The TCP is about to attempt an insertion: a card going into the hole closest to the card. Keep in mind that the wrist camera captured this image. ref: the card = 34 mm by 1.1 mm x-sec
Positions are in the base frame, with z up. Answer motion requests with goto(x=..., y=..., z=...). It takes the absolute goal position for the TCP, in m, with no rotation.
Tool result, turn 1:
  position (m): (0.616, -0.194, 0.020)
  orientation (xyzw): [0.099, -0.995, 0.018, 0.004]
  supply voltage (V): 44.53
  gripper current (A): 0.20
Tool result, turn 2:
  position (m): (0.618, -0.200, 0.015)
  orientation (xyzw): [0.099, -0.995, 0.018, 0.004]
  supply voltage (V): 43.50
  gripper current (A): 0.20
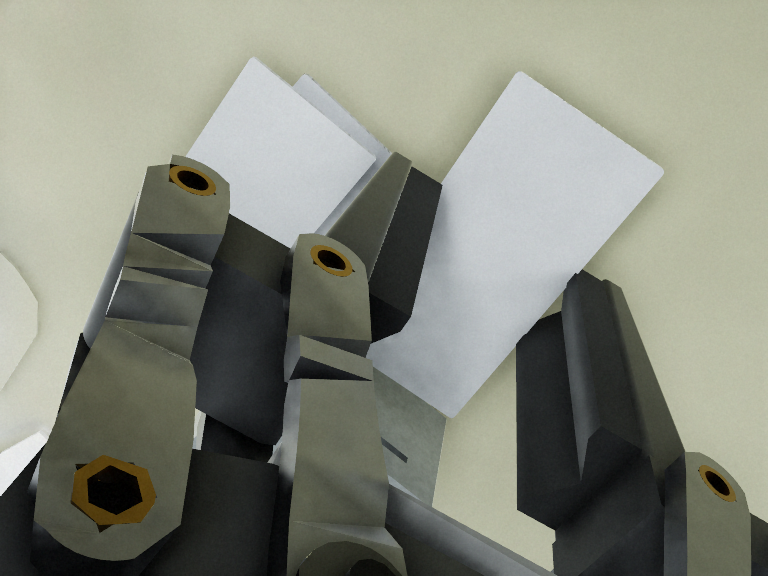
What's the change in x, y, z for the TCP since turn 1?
(0.002, -0.006, -0.005)
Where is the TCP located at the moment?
(0.618, -0.200, 0.015)
